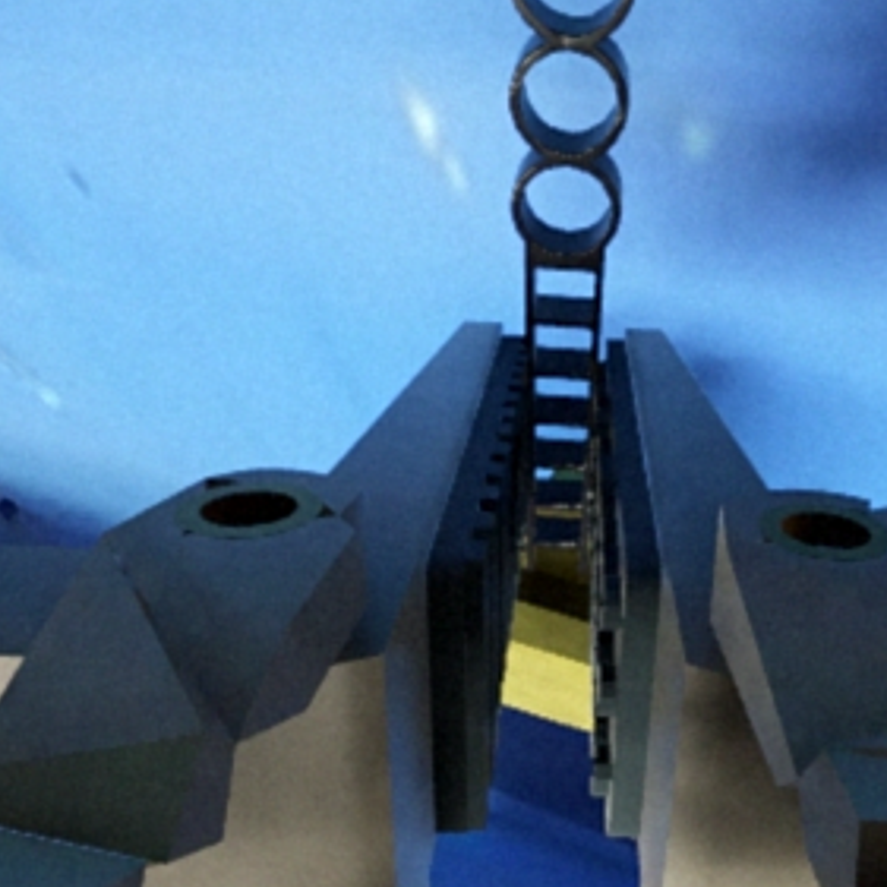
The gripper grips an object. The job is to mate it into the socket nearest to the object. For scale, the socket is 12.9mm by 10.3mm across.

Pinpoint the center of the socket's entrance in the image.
(554, 571)
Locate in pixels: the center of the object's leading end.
(557, 558)
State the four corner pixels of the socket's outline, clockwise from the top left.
(519, 520), (615, 550), (591, 624), (492, 593)
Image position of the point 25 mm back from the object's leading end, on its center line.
(561, 391)
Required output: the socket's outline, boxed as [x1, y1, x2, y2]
[492, 520, 615, 624]
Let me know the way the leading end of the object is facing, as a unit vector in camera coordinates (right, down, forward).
[-0.06, 0.70, 0.71]
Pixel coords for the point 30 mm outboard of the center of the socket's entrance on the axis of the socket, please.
(555, 471)
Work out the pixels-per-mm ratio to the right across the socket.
8.0
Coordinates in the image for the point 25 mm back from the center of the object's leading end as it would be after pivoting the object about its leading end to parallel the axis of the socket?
(559, 472)
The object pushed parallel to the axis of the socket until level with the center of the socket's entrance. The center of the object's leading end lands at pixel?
(556, 567)
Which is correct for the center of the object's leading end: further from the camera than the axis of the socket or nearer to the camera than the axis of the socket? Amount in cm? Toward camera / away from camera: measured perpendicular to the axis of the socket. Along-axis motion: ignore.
0.0 cm
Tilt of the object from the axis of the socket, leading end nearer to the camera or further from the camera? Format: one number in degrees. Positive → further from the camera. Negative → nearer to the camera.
-24
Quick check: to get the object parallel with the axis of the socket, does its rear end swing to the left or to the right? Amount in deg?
0°
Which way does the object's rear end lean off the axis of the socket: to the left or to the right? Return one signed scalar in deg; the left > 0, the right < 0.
0
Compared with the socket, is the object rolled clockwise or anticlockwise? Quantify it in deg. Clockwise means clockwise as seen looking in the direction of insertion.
14° anticlockwise
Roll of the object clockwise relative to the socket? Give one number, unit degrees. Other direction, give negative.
-14
